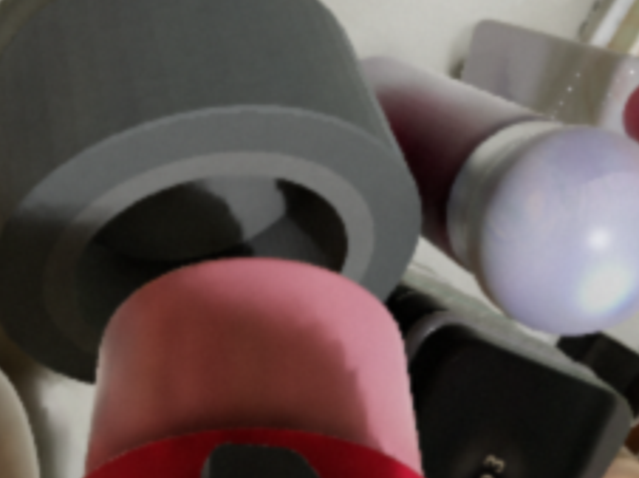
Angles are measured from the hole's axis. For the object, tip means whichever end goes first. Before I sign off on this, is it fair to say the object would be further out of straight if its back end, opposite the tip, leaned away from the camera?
No

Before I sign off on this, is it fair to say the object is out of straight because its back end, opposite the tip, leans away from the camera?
No

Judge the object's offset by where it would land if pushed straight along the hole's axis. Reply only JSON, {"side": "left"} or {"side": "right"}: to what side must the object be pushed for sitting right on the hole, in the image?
{"side": "left"}

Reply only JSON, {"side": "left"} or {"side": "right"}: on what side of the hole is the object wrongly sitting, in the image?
{"side": "right"}

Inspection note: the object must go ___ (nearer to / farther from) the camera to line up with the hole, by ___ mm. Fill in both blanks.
Farther from, 11.2 mm

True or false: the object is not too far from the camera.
True

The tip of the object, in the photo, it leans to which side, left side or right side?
right

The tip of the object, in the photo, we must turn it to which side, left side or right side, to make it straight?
left

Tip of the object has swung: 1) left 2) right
2
